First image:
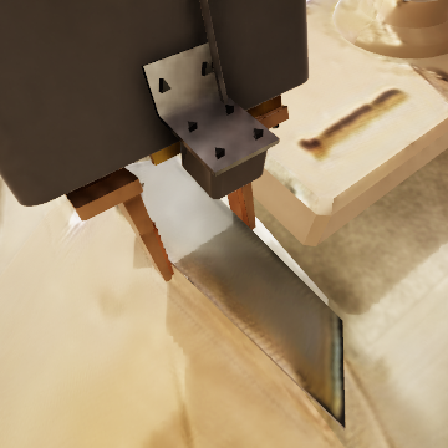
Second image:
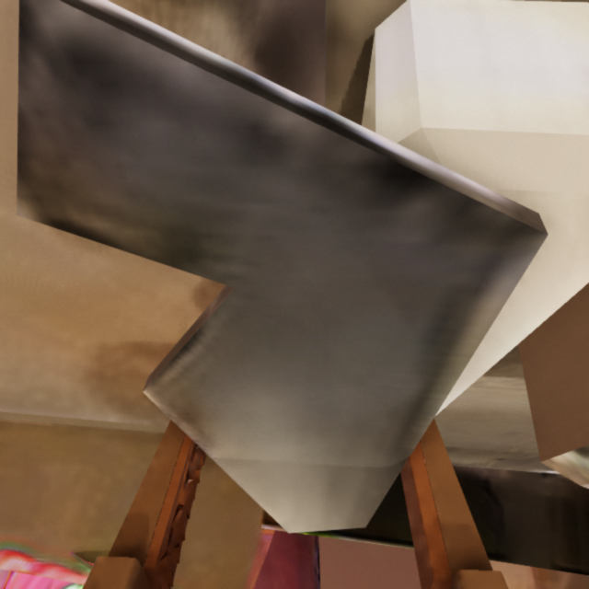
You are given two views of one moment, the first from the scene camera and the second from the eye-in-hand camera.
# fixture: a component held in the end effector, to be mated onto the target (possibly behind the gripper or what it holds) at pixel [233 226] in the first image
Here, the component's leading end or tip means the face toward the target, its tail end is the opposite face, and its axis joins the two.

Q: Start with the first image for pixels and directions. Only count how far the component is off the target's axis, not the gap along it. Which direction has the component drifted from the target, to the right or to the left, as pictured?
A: It has drifted to the left.

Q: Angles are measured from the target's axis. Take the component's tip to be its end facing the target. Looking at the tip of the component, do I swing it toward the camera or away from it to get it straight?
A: Away

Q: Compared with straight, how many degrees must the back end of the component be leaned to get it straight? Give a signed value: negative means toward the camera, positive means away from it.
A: -8°

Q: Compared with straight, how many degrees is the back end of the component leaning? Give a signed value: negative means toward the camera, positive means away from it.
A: +8°

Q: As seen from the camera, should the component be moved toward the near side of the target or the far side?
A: far

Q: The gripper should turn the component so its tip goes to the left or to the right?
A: So the tip goes to the left.

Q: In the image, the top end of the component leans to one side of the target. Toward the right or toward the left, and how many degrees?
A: Toward the left, 4°

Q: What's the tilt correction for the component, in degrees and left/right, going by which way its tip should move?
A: 4° left
